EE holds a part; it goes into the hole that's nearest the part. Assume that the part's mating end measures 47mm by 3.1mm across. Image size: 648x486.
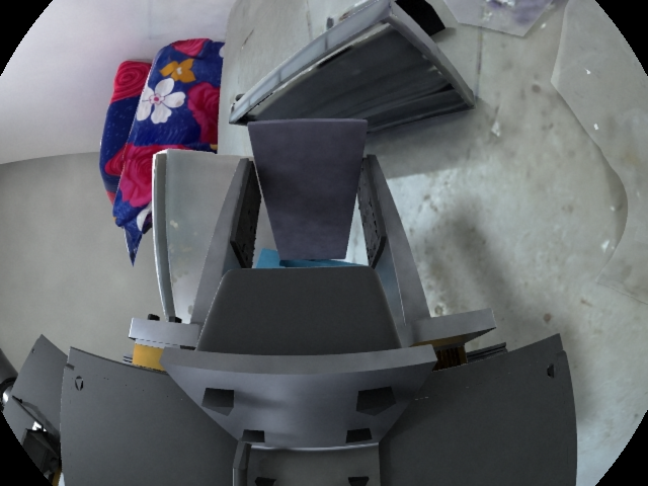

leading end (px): [312, 258]
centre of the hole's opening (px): [315, 266]

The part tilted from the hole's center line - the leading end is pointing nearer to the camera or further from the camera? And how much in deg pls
0°

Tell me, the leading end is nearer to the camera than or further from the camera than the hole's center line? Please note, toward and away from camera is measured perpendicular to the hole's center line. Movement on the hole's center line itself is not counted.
further

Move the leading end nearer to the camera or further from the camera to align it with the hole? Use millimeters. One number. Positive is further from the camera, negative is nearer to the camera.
-5.2
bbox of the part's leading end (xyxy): [279, 256, 345, 260]

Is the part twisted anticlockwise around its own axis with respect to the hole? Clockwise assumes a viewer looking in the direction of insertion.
yes

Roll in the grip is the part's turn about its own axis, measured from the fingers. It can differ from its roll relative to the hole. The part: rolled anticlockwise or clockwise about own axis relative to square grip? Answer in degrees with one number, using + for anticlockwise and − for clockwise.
-1
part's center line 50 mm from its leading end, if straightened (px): [310, 213]
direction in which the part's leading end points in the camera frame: [-0.02, 0.54, 0.84]
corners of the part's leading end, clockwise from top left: [280, 257], [345, 256], [345, 259], [279, 260]
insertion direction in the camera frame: [-0.01, 0.53, 0.85]
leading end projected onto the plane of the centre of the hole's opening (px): [312, 260]
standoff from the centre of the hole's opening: 3.1 mm
